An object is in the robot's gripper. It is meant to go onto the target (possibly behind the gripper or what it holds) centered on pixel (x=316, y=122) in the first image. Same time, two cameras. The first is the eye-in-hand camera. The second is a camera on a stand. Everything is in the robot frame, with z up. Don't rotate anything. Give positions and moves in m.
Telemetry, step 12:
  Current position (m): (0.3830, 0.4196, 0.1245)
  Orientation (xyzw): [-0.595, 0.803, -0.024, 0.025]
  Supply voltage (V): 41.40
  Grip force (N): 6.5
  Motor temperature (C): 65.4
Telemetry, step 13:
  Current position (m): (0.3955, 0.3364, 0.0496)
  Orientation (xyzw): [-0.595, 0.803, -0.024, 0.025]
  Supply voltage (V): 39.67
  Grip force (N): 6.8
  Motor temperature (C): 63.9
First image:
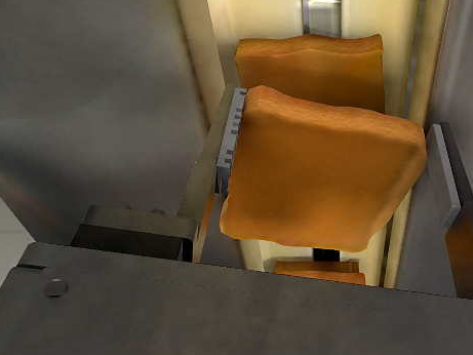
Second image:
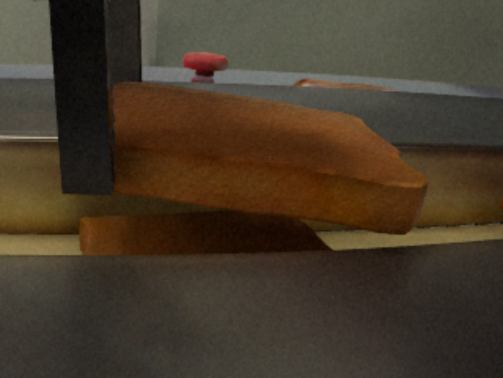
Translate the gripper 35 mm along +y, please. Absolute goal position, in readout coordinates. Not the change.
(0.3955, 0.3714, 0.0496)
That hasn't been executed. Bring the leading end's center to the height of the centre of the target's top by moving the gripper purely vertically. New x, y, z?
(0.3955, 0.3364, 0.0213)
